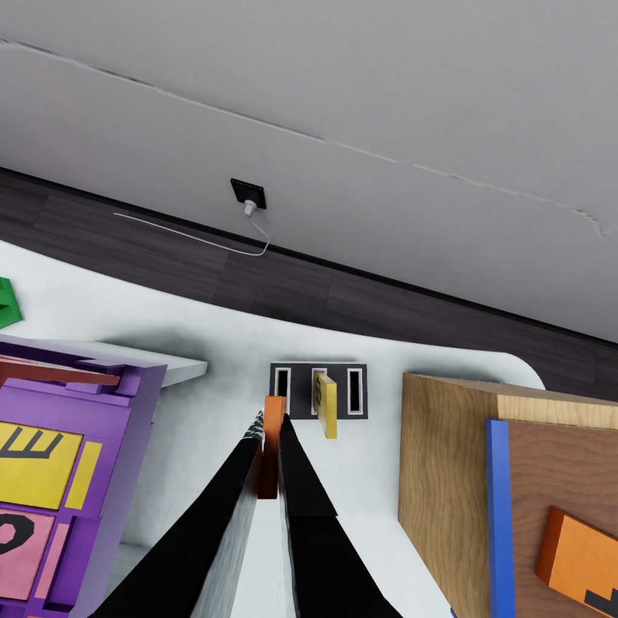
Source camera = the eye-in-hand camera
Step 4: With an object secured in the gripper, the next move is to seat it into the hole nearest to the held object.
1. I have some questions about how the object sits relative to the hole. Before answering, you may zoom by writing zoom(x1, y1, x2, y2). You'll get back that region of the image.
zoom(150, 310, 430, 590)
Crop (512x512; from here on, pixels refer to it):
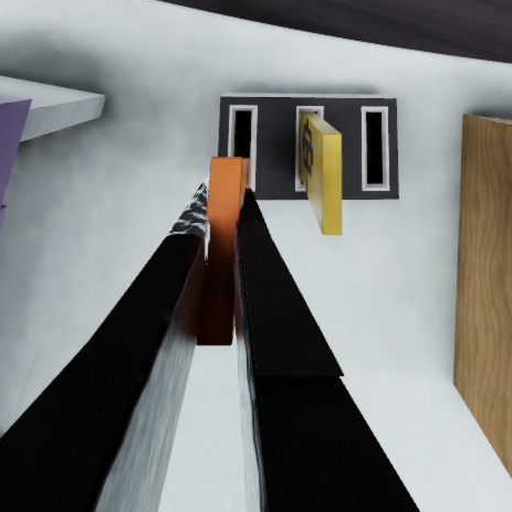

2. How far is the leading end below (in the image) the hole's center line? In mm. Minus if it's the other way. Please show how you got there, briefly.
Leading end at (240, 201), hole at (242, 147)
Gap along the axis ≈ 35.8 mm
Pushed straight in, it lands at (243, 178)
Its miss has a component of 31.1 px down in the image
Scale that way ≈ 2.1 px/mm
Offset = 31.1 / 2.1 = 14.8 mm
Answer: +14.8

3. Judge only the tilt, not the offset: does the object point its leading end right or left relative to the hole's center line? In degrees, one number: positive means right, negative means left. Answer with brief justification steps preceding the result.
Leading end at (240, 201)
50 mm back along its center line: (233, 217)
If it were straight, that would be at (233, 255)
The difference has a component of 1.5 px left
At about 3.4 px/mm, that's 1.5 / 3.4 = 0.4 mm
Its back end leans asin(0.4 / 50) = 0° that way
Answer: 0

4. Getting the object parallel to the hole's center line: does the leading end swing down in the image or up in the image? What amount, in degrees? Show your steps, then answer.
Leading end at (240, 201)
50 mm back along its center line: (233, 217)
If it were straight, that would be at (233, 255)
The difference has a component of 36.5 px up in the image
At about 3.63 px/mm, that's 36.5 / 3.63 = 10.1 mm
Its back end leans asin(10.1 / 50) = 12° that way, so its leading end points down in the image
Answer: Up, 12°

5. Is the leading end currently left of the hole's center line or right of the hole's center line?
Right

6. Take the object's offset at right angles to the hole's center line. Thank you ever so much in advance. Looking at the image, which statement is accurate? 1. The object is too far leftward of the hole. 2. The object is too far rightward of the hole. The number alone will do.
2

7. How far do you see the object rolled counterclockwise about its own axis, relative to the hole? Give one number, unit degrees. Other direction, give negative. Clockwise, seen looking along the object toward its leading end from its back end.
-1

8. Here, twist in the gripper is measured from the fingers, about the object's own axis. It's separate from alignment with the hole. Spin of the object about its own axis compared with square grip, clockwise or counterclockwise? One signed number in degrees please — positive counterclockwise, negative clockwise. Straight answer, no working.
-1
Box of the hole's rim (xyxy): [230, 108, 254, 187]
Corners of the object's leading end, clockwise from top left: (234, 157), (251, 157), (246, 249), (229, 248)
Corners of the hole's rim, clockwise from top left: (233, 108), (254, 109), (251, 187), (230, 187)
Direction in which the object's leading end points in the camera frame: [-0.07, 0.36, 0.93]
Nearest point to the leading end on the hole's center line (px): (239, 163)
